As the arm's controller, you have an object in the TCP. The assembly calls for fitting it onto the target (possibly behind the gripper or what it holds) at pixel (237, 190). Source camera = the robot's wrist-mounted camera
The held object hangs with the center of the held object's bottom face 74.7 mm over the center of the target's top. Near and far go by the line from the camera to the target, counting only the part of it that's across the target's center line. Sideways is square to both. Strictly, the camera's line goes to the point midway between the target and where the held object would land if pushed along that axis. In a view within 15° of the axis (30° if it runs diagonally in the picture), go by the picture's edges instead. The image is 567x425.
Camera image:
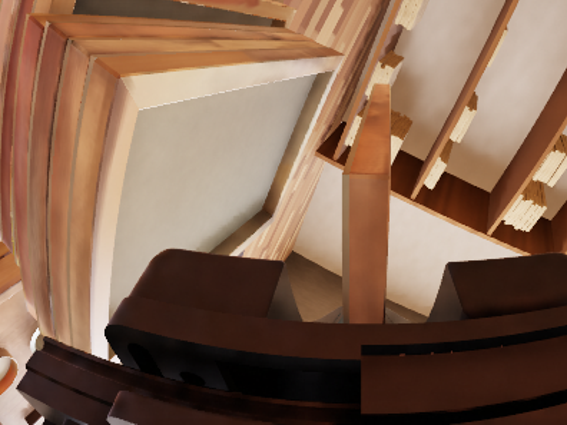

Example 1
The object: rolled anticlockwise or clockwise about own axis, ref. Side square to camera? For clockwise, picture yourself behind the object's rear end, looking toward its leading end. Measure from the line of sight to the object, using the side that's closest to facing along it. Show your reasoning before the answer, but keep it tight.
Across its leading end, its midline runs from (362, 332) to (365, 106)
Square to the camera, that would run from (358, 361) to (369, 111)
So it's rolled about 29° anticlockwise
=> anticlockwise
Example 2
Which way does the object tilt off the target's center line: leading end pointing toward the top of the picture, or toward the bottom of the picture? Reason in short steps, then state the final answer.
Leading end at (363, 236)
10 mm back along its center line: (380, 237)
If it were straight, that would be at (378, 243)
The difference has a component of 6.8 px toward the top of the picture
At about 1.63 px/mm, that's 6.8 / 1.63 = 4.2 mm
Its rear end leans asin(4.2 / 10) = 25° that way, so its leading end points toward the bottom of the picture
=> down
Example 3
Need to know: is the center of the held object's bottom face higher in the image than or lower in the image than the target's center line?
higher
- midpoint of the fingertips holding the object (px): (360, 315)
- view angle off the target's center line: 72°
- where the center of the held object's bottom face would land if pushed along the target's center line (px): (257, 178)
